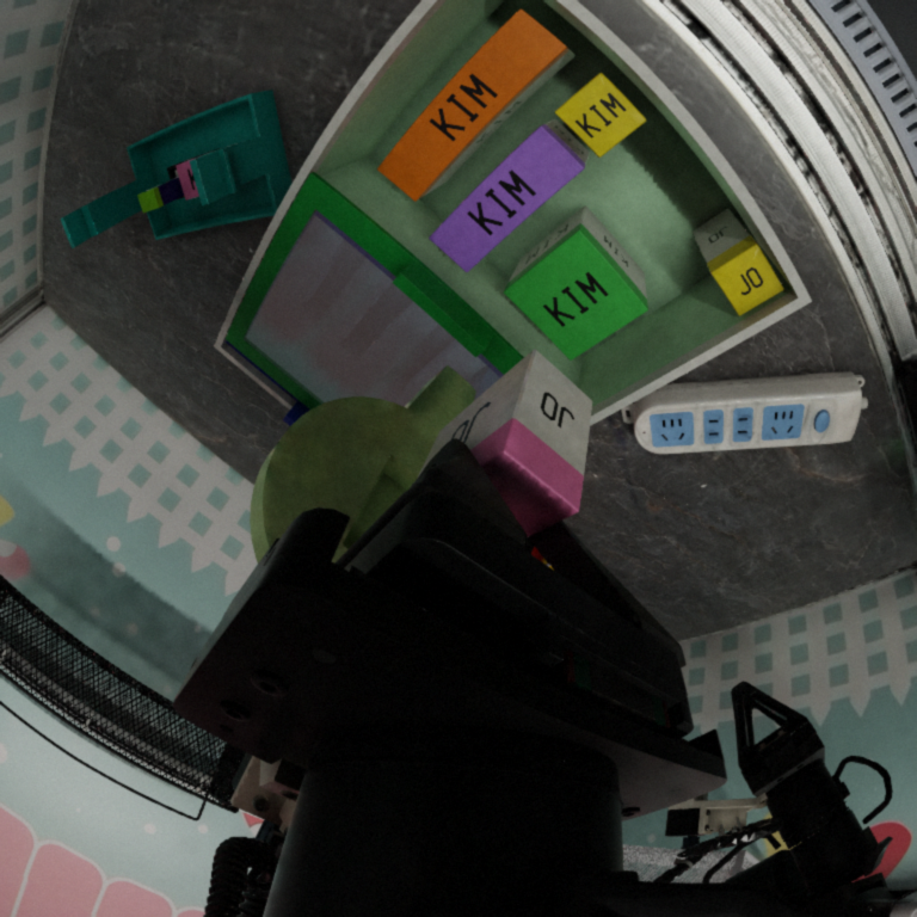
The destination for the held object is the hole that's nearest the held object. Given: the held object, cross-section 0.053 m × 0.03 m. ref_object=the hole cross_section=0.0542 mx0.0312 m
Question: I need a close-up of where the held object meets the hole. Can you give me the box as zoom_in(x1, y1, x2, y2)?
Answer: zoom_in(260, 310, 650, 700)
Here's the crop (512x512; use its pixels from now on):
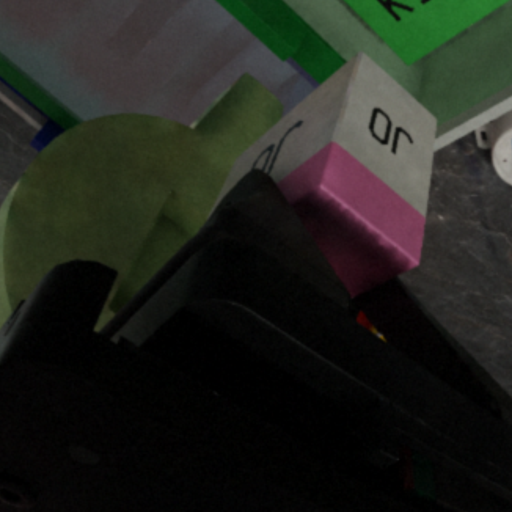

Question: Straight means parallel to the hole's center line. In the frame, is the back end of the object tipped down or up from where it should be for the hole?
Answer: up

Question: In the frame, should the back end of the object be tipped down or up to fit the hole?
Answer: down

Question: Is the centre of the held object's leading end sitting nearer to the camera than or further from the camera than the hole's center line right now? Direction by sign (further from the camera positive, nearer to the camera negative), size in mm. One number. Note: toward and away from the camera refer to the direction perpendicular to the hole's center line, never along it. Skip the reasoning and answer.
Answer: 0.2

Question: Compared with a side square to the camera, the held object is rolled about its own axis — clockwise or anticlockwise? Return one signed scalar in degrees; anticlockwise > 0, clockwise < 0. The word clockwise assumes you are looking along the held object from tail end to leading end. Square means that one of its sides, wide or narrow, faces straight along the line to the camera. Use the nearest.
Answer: 26

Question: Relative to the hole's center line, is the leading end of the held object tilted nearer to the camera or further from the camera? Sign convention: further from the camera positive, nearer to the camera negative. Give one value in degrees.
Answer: 1

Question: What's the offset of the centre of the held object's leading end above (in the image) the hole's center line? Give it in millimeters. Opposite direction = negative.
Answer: -3.5

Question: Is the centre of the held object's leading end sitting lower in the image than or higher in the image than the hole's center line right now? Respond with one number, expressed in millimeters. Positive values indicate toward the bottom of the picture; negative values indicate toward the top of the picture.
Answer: 3.5

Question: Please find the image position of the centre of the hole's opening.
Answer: (176, 270)

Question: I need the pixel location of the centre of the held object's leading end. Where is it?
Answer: (247, 244)

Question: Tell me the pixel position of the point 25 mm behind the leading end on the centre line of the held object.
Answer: (298, 209)

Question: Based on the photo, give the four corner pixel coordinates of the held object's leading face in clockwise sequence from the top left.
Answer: (235, 158), (305, 211), (260, 343), (174, 286)

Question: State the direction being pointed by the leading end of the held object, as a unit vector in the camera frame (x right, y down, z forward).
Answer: [-0.58, 0.44, 0.69]

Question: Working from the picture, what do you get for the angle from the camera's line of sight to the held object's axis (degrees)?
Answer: 43°

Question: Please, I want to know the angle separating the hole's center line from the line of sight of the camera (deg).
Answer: 37°

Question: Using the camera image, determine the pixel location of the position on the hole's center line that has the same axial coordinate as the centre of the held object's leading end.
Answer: (241, 235)

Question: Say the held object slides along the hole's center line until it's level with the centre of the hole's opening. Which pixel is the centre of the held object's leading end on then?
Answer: (181, 279)
